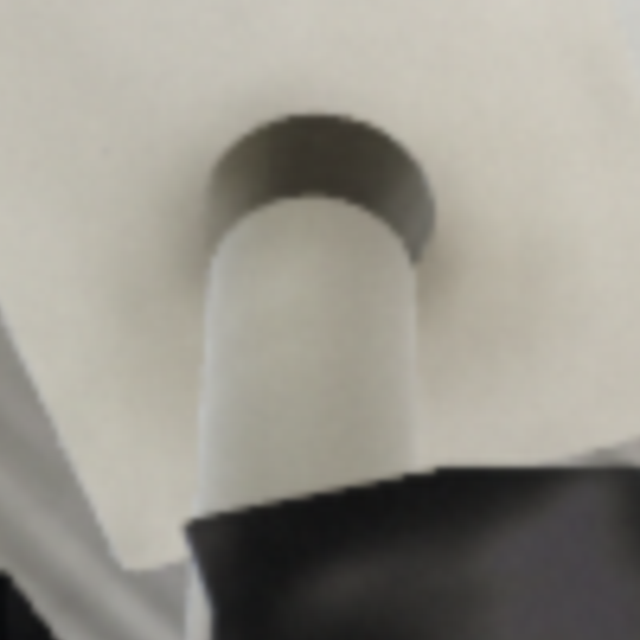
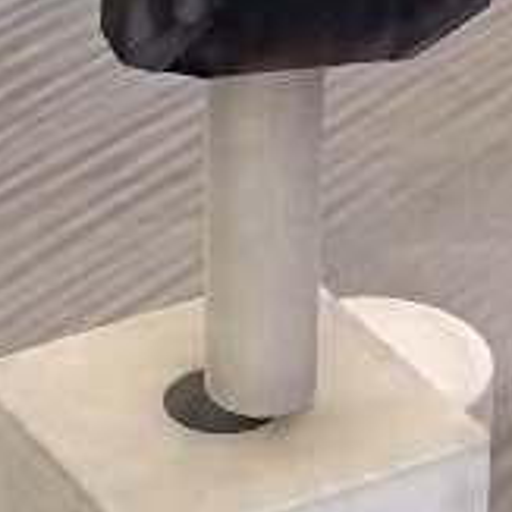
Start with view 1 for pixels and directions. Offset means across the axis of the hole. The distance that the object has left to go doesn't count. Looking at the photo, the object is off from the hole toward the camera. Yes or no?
No
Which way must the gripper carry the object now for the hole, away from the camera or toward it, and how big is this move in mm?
Toward the camera, 2.9 mm.
